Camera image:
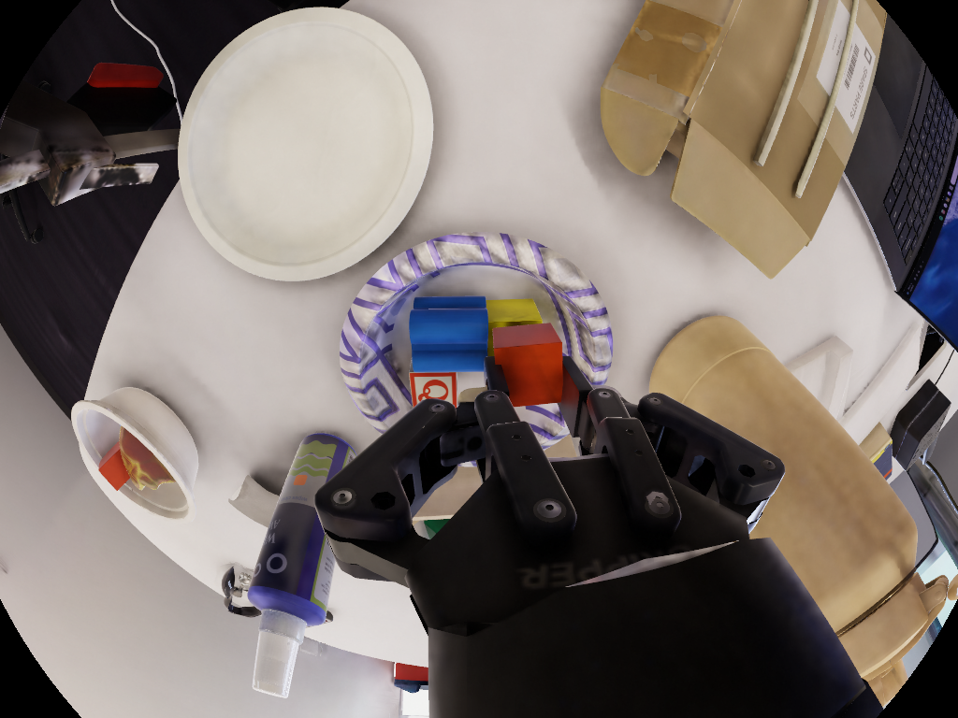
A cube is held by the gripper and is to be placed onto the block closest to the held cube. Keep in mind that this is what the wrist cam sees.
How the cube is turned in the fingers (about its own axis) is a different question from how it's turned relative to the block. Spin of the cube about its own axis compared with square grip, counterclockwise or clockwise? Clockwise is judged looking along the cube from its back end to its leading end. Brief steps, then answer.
Across its leading end, its midline runs from [495, 355] to [552, 349]
Square in the fingers, that would run from [494, 351] to [552, 353]
So it's rolled about 7° counterclockwise
Answer: Counterclockwise

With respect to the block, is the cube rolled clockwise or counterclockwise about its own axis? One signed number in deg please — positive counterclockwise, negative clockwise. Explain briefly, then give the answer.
Across its leading end, its midline runs from [495, 355] to [552, 349]
Matched to the block, that would run from [494, 353] to [552, 351]
So it's rolled about 4° counterclockwise
Answer: 4

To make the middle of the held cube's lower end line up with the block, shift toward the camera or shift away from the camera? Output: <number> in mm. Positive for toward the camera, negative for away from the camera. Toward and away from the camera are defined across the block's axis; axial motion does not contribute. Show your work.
Leading end at [523, 352], block at [514, 345]
Gap along the axis ≈ 11.6 mm
Pushed straight on, it lands at [520, 341]
Its miss has a component of 2.7 px toward the camera
Scale that way ≈ 1.63 px/mm
Offset = 2.7 / 1.63 = 1.7 mm
Answer: -1.7

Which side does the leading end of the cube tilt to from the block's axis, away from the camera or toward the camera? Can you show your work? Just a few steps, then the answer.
Leading end at [523, 352]
20 mm back along its center line: [528, 368]
If it were straight, that would be at [529, 375]
The difference has a component of 6.5 px toward the camera
At about 1.8 px/mm, that's 6.5 / 1.8 = 3.6 mm
Its back end leans asin(3.6 / 20) = 10° that way, so its leading end points away from the camera
Answer: Away

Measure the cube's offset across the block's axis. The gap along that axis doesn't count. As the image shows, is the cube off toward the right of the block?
Yes
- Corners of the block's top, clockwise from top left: [486, 322], [543, 319], [539, 367], [487, 369]
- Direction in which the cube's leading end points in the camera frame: [0.02, -0.38, 0.93]
